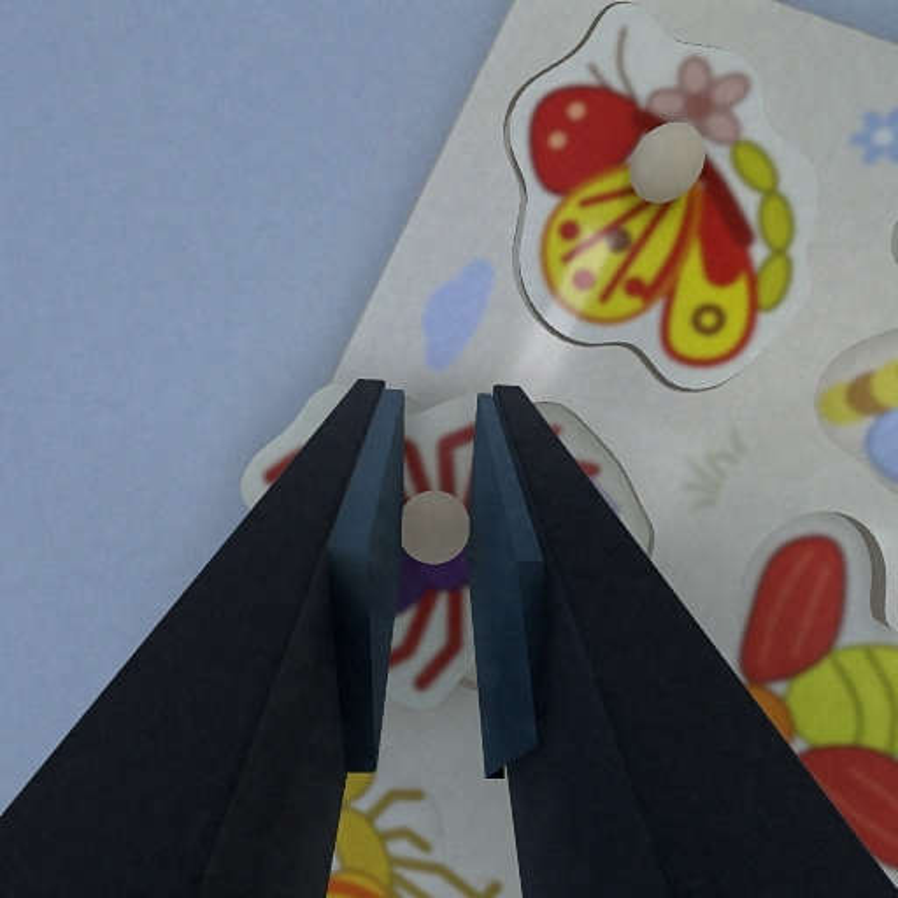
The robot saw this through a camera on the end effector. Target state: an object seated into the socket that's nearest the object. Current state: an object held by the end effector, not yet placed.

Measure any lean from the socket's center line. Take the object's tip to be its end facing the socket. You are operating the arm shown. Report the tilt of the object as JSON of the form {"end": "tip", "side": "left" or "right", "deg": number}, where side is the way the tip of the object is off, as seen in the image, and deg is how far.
{"end": "tip", "side": "left", "deg": 10}
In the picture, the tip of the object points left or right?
left
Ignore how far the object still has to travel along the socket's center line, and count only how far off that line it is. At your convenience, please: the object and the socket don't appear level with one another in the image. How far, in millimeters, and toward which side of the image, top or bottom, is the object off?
Toward the top, 1.2 mm
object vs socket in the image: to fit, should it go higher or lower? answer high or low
low
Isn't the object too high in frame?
Yes
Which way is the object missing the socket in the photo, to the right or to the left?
It's missing it to the left.
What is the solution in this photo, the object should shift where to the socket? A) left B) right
B
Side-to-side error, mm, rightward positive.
-9.9 mm
